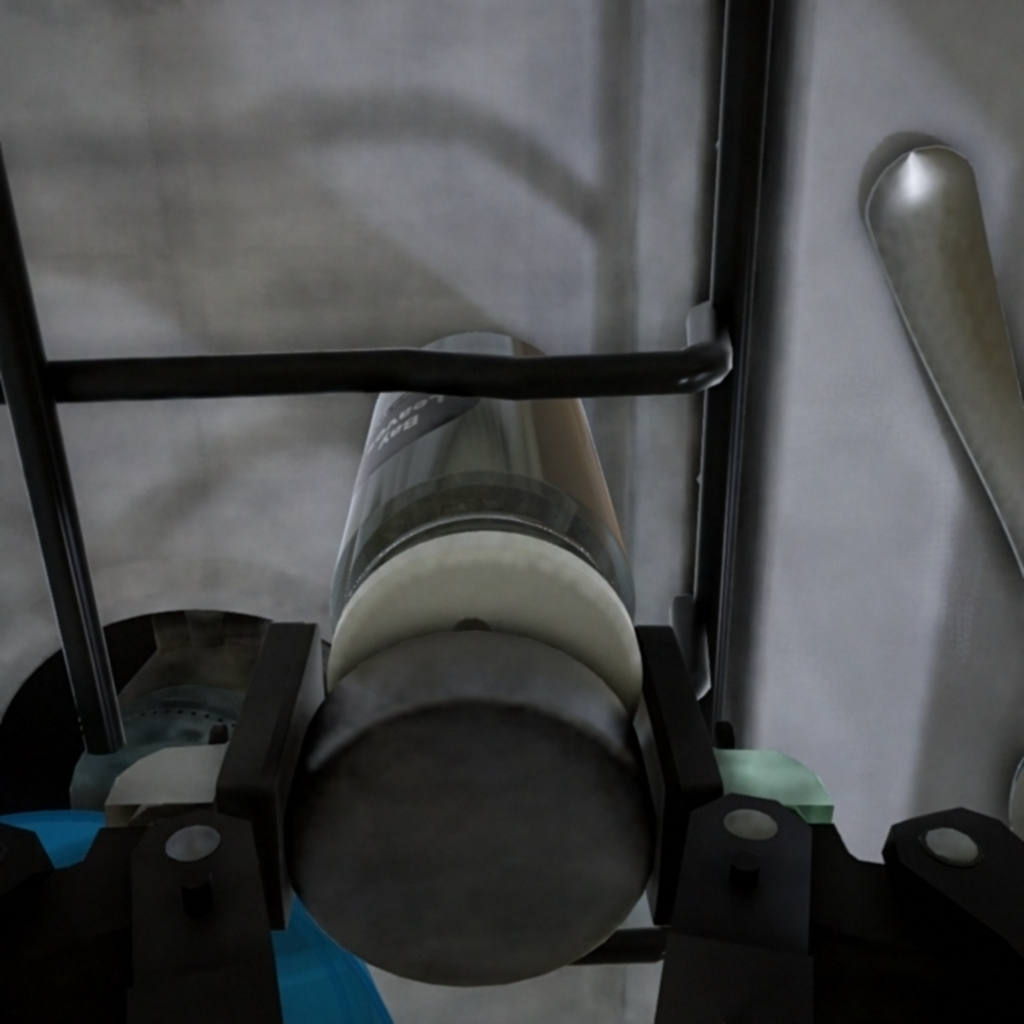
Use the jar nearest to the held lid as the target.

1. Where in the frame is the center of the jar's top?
(485, 692)
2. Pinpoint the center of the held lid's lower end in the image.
(471, 777)
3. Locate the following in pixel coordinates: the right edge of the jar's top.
(644, 688)
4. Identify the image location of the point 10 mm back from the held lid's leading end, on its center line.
(470, 829)
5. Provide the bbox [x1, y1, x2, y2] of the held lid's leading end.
[299, 628, 642, 907]
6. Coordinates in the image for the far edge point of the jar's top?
(488, 819)
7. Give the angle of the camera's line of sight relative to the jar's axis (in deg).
34
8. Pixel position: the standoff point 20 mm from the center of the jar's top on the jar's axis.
(489, 798)
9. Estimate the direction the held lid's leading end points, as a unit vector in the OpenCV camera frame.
[-0.02, -0.40, 0.91]
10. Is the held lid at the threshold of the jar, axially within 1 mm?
yes
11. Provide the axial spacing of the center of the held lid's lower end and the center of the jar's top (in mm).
0.9
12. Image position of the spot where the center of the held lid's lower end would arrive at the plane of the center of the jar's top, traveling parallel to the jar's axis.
(471, 772)
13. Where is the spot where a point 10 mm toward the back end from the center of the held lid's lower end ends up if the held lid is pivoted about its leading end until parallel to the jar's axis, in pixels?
(472, 830)
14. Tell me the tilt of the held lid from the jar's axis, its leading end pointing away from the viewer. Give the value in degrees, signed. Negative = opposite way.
1
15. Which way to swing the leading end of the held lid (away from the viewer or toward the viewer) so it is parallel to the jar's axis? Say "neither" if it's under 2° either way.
neither
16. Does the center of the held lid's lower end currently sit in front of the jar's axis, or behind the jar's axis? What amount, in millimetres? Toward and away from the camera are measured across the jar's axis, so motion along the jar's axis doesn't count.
12.0 mm behind
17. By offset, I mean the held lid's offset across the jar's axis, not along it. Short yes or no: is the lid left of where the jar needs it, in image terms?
Yes
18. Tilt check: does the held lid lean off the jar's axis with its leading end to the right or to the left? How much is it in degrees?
1° right
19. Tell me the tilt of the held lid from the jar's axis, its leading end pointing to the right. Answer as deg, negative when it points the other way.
1
